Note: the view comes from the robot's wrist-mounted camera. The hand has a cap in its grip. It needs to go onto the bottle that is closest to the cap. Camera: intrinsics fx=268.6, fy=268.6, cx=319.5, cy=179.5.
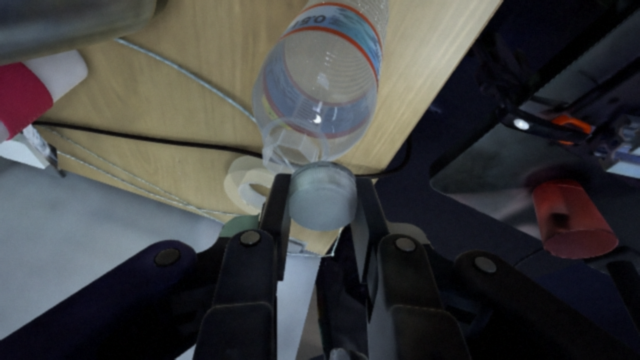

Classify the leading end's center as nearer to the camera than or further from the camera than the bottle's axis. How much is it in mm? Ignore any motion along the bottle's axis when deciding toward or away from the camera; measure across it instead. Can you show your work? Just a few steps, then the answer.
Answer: Leading end at [322, 188], bottle at [288, 164]
Gap along the axis ≈ 4.2 mm
Pushed straight on, it lands at [324, 180]
Its miss has a component of 3.6 px further from the camera
Scale that way ≈ 1.54 px/mm
Offset = 3.6 / 1.54 = 2.3 mm
Answer: further, 2.3 mm
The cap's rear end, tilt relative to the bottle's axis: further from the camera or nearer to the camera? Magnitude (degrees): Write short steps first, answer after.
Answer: Leading end at [322, 188]
10 mm back along its center line: [323, 205]
If it were straight, that would be at [317, 207]
The difference has a component of 2.6 px nearer to the camera
At about 1.47 px/mm, that's 2.6 / 1.47 = 1.8 mm
Its rear end leans asin(1.8 / 10) = 10° that way, so its leading end points further from the camera
Answer: nearer, 10°
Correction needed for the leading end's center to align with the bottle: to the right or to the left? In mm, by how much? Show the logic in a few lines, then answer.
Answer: Leading end at [322, 188], bottle at [288, 164]
Gap along the axis ≈ 4.2 mm
Pushed straight on, it lands at [324, 180]
Its miss has a component of 40.4 px to the right
Scale that way ≈ 2.38 px/mm
Offset = 40.4 / 2.38 = 17.0 mm
Answer: left, 17.0 mm
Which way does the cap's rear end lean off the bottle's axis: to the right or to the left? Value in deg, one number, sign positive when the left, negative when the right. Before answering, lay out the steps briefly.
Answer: Leading end at [322, 188]
10 mm back along its center line: [323, 205]
If it were straight, that would be at [317, 207]
The difference has a component of 4.6 px to the right
At about 2.56 px/mm, that's 4.6 / 2.56 = 1.8 mm
Its rear end leans asin(1.8 / 10) = 10° that way, so its leading end points to the left
Answer: -10
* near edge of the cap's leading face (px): [332, 161]
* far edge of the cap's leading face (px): [314, 210]
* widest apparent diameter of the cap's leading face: 70 px
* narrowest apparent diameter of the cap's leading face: 50 px
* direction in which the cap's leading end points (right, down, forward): [0.00, -0.67, 0.74]
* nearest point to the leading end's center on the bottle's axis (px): [284, 171]
